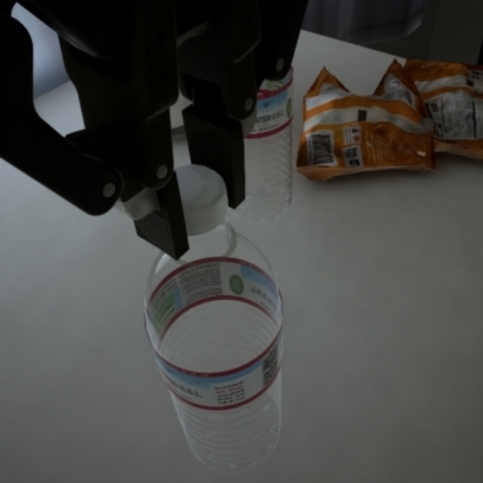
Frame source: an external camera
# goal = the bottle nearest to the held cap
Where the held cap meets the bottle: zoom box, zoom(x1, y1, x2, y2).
zoom(140, 130, 290, 280)
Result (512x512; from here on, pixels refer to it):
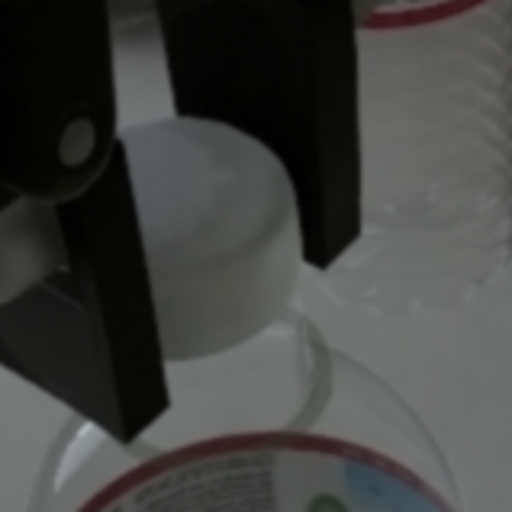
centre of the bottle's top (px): (200, 314)
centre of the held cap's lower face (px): (176, 270)
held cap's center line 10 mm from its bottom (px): (165, 204)
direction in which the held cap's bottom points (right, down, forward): [0.04, 0.66, 0.75]
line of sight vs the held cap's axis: 46 deg
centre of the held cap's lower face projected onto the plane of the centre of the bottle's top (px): (179, 284)
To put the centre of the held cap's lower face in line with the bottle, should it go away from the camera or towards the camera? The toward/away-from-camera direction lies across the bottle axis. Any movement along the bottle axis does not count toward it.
towards
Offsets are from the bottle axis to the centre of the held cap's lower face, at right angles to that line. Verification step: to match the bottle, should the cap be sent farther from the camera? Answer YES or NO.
NO
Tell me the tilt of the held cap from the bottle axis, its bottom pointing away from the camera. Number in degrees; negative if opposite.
2
